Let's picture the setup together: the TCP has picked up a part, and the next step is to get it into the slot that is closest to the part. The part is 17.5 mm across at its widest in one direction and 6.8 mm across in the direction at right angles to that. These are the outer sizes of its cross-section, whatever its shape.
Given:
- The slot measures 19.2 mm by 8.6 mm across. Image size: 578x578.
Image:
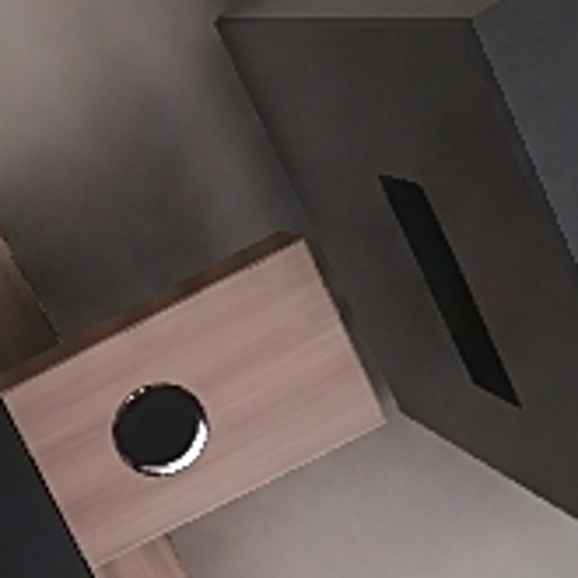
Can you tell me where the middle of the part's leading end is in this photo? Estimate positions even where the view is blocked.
[336, 324]
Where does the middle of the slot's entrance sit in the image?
[449, 290]
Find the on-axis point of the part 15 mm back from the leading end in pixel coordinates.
[174, 406]
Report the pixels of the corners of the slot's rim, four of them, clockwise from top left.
[376, 173], [422, 184], [524, 410], [474, 384]
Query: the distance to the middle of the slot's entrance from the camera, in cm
12.7 cm
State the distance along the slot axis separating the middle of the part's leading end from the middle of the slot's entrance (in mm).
6
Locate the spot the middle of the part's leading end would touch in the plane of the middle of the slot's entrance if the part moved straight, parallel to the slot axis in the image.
[396, 290]
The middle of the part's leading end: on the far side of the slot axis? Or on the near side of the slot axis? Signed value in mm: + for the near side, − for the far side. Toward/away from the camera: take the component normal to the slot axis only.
-13
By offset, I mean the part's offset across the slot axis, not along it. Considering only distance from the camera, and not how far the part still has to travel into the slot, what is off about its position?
It is too far from the camera
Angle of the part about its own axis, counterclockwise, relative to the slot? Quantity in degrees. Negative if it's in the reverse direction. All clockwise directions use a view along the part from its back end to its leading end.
3.6
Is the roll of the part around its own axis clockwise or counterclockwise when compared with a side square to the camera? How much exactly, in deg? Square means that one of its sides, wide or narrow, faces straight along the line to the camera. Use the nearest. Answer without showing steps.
15.7° clockwise
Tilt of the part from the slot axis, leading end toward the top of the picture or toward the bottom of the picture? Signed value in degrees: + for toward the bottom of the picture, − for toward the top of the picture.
2.8
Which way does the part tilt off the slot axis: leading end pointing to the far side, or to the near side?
Near side
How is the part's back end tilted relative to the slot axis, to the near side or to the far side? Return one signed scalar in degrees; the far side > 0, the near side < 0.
1.6
